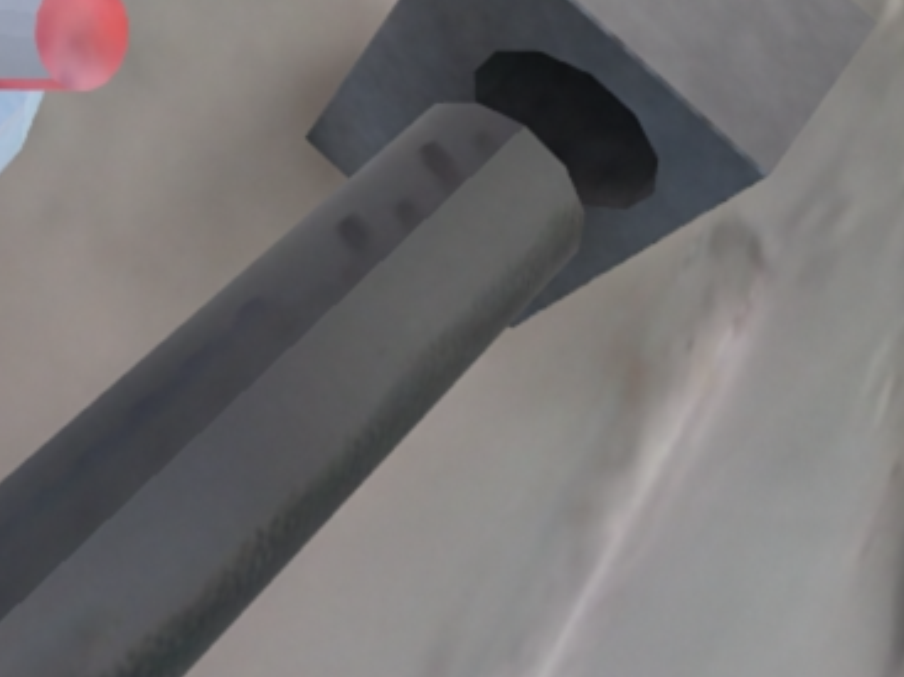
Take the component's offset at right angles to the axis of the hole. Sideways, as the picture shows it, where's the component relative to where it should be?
Too far left
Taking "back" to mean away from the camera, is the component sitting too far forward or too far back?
too far back
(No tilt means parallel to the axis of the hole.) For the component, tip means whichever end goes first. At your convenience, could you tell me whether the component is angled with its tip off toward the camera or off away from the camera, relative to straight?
Away
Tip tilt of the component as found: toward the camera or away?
As found, the tip is tilted 7° away from the camera.
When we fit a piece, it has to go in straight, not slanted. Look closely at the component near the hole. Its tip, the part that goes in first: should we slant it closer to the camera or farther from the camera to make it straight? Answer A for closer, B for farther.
A
